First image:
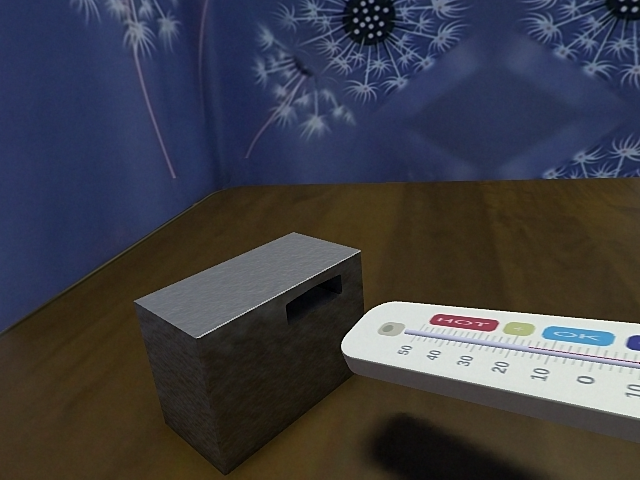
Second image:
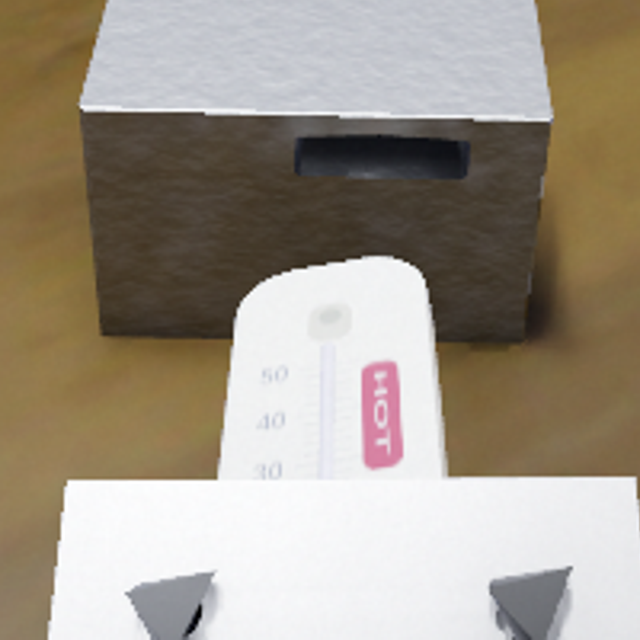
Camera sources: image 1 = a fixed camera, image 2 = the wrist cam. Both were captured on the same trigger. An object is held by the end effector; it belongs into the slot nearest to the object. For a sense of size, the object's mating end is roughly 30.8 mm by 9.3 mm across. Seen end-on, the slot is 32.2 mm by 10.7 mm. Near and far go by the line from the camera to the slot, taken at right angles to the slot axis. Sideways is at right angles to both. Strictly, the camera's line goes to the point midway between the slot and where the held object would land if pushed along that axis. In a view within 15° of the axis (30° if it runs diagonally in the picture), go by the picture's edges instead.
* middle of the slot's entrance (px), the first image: (315, 298)

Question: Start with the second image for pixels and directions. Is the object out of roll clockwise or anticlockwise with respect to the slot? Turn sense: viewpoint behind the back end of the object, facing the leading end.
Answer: anticlockwise

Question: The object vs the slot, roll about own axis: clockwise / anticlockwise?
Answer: anticlockwise
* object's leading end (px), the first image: (358, 333)
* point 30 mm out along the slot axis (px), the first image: (374, 320)

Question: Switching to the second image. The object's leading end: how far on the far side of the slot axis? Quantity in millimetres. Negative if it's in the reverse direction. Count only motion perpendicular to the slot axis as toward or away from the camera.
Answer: 1.7

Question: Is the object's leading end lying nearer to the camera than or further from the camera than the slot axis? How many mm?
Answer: 1.7 mm further

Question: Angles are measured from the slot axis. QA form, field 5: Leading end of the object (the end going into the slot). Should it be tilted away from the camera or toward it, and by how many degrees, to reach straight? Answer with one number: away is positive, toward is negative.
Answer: -12°
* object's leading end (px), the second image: (335, 283)
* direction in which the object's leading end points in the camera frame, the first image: [-0.70, 0.02, 0.71]

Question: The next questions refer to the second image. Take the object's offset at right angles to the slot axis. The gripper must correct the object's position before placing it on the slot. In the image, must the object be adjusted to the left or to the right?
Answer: To the right

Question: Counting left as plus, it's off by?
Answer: 7.8 mm
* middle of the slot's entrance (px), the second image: (382, 156)
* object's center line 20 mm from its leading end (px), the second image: (334, 360)
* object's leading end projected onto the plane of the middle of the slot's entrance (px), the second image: (339, 163)
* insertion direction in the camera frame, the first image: [-0.72, -0.19, 0.66]
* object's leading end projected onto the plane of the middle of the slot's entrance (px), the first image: (302, 309)

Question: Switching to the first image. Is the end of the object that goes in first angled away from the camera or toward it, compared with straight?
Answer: away

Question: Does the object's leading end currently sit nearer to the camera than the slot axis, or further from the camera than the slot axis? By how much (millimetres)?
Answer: 4.9 mm nearer

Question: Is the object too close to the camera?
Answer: Yes.

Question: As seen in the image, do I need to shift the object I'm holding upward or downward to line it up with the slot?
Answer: upward
